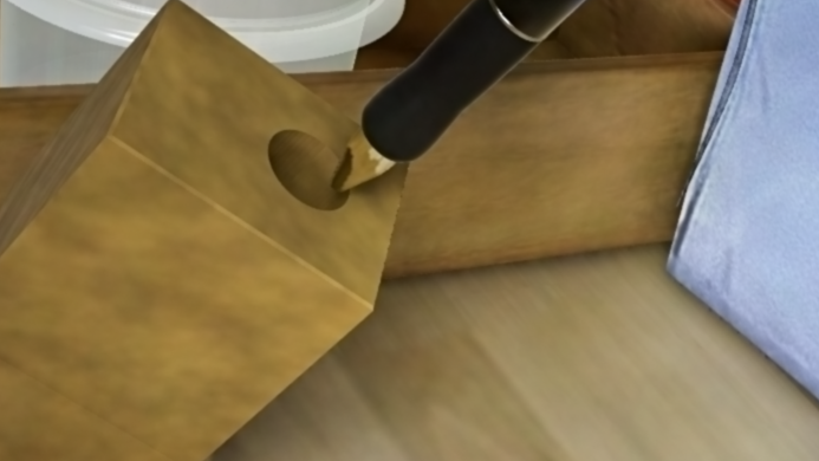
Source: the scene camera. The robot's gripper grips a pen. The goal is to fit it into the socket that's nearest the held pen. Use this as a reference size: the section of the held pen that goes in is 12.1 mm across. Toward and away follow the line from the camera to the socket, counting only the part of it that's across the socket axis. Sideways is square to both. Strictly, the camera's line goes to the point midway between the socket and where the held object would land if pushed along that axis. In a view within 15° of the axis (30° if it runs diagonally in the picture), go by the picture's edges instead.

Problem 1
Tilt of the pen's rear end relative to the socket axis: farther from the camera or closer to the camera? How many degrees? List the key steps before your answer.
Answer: Leading end at (336, 185)
30 mm back along its center line: (450, 75)
If it were straight, that would be at (449, 75)
The difference has a component of 0.5 px farther from the camera
At about 3.49 px/mm, that's 0.5 / 3.49 = 0.1 mm
Its rear end leans asin(0.1 / 30) = 0° that way
Answer: 0 degrees
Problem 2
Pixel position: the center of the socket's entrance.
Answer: (309, 169)
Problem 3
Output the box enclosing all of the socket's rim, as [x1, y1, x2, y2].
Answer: [268, 129, 349, 210]
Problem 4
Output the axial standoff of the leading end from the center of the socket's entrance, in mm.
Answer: 0.9 mm
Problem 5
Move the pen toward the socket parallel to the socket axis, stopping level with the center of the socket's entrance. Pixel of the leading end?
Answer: (332, 188)
